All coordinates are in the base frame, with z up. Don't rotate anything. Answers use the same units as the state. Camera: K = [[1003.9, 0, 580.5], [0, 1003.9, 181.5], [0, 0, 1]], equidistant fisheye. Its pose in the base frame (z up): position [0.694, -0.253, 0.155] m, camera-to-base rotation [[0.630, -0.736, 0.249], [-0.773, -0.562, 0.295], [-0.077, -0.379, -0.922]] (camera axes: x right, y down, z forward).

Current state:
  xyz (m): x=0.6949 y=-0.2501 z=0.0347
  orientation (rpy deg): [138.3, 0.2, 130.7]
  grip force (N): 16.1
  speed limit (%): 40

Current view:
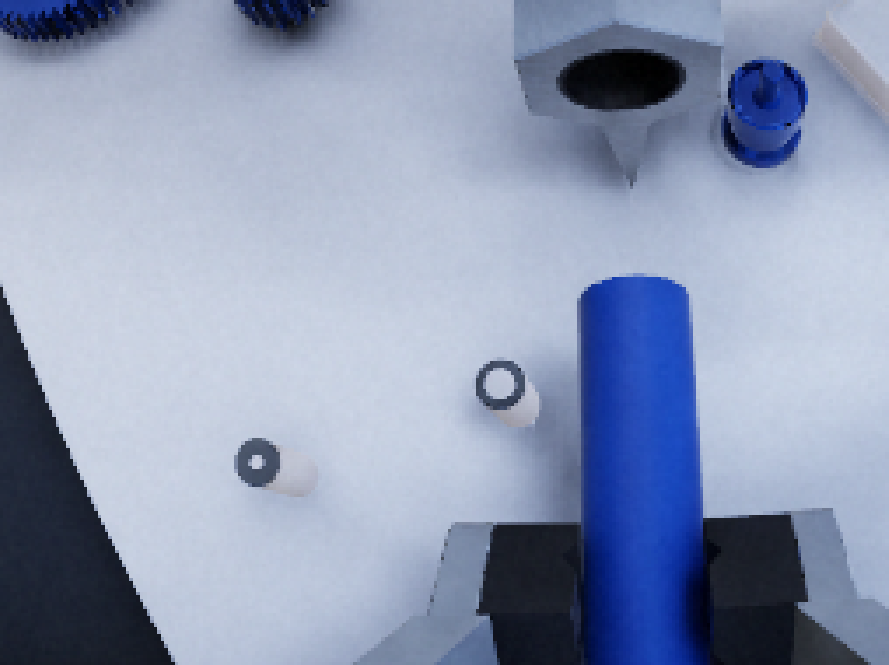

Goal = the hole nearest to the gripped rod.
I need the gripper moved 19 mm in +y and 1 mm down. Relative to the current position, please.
x=0.0000 y=0.0190 z=-0.0010

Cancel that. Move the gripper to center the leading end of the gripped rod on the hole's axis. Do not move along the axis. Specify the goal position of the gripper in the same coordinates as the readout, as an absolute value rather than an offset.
x=0.6950 y=-0.2502 z=0.0368
